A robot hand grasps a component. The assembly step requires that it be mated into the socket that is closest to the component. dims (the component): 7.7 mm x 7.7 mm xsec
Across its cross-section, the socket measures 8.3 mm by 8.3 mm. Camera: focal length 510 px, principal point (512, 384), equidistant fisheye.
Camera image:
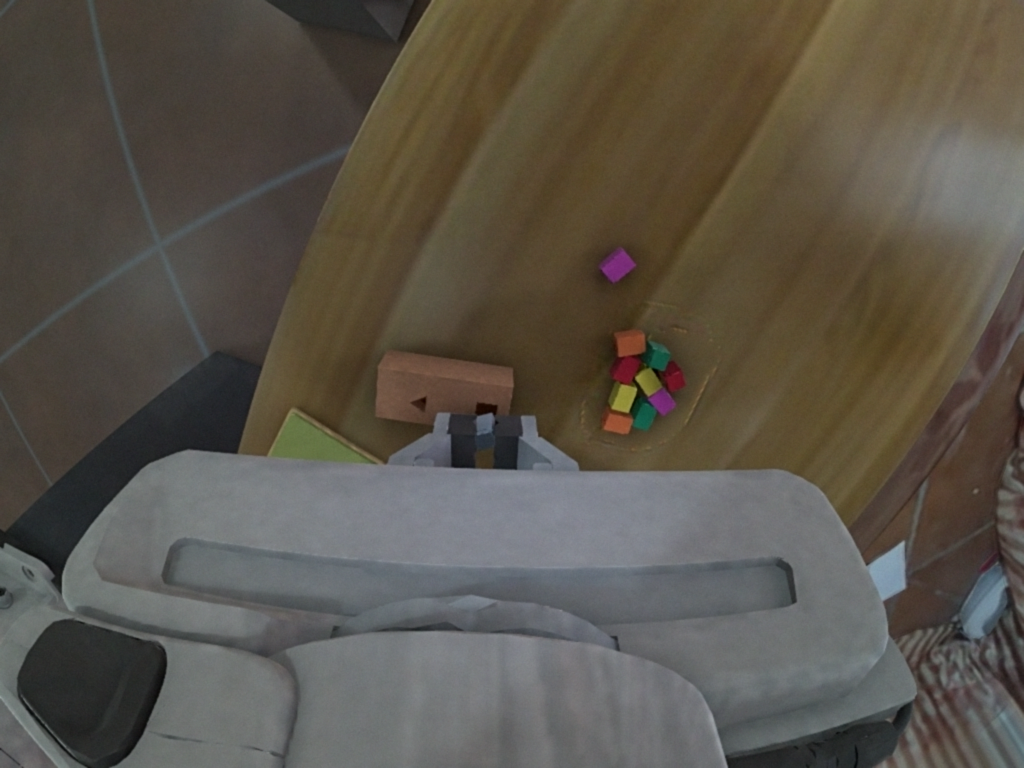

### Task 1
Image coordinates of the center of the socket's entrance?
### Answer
(486, 413)
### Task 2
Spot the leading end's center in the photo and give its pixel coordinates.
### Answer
(485, 422)
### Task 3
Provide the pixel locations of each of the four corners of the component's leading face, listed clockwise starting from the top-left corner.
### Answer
(472, 417), (492, 412), (498, 428), (479, 432)
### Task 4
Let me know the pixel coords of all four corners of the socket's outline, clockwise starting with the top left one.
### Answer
(476, 402), (498, 405), (495, 424), (473, 421)
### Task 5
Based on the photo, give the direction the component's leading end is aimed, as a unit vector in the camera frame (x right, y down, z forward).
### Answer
[-0.01, -0.53, 0.85]
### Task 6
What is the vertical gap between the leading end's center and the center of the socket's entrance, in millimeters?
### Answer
3
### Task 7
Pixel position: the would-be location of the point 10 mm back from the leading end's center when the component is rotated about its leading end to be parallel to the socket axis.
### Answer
(484, 435)
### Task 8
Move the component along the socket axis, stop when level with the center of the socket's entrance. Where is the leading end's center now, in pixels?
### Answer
(485, 419)
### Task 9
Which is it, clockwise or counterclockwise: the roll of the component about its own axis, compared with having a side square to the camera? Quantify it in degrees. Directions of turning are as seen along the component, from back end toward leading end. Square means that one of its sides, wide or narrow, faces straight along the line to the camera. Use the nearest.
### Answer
21° counterclockwise
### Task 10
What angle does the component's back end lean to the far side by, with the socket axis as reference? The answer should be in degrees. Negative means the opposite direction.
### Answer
+8
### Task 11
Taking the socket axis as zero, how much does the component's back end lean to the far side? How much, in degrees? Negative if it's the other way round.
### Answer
+8
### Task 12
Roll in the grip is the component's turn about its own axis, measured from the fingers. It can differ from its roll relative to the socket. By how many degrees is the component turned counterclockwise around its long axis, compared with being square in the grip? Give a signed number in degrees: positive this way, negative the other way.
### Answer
+19
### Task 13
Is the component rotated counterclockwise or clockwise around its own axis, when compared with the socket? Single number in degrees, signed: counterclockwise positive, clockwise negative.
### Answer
+26
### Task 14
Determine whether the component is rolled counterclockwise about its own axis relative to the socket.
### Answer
yes
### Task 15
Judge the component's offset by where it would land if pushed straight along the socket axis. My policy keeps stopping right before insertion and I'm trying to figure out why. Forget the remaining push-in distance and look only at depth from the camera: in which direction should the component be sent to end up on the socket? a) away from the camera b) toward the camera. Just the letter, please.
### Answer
b
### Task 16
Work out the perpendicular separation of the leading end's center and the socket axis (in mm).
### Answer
2
